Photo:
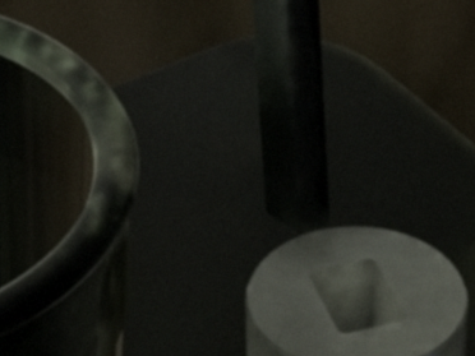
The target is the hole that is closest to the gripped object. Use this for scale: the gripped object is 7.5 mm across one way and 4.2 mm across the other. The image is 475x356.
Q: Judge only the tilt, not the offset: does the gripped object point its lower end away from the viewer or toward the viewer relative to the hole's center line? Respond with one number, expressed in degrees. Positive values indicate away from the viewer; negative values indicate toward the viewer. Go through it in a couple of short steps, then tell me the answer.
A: Lower end at [298, 221]
20 mm back along its center line: [288, 51]
If it were straight, that would be at [297, 73]
The difference has a component of 26.1 px away from the viewer
At about 5.56 px/mm, that's 26.1 / 5.56 = 4.7 mm
Its upper end leans asin(4.7 / 20) = 14° that way, so its lower end points toward the viewer
Answer: -14

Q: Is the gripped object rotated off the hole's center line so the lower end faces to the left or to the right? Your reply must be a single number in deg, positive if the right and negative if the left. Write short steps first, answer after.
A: Lower end at [298, 221]
20 mm back along its center line: [288, 51]
If it were straight, that would be at [297, 73]
The difference has a component of 9.8 px to the left
At about 9.47 px/mm, that's 9.8 / 9.47 = 1.0 mm
Its upper end leans asin(1.0 / 20) = 3° that way, so its lower end points to the right
Answer: 3

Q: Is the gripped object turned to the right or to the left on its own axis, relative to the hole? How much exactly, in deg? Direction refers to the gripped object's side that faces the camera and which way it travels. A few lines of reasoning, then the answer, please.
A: Across its lower end, its midline runs from [281, 226] to [314, 216]
Matched to the hole, that would run from [280, 224] to [315, 217]
So it's rolled about 13° to the right
Answer: right, 13°

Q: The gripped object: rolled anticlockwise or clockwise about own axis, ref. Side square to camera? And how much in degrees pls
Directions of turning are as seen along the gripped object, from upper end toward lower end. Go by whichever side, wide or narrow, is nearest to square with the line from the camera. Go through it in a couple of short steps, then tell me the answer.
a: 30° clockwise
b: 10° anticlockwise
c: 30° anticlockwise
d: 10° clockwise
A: Across its lower end, its midline runs from [281, 226] to [314, 216]
Square to the camera, that would run from [279, 222] to [316, 220]
So it's rolled about 30° anticlockwise
Answer: c

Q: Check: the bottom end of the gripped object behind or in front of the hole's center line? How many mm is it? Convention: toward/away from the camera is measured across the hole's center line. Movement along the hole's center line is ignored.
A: behind, 4.1 mm
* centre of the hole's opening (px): [357, 295]
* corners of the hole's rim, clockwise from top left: [306, 272], [373, 257], [408, 319], [340, 334]
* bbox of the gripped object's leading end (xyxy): [264, 204, 332, 237]
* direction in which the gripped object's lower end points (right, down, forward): [0.01, 0.87, 0.48]

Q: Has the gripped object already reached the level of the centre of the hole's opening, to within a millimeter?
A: no
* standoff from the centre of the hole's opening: 7.2 mm
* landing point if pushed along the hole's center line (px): [298, 271]
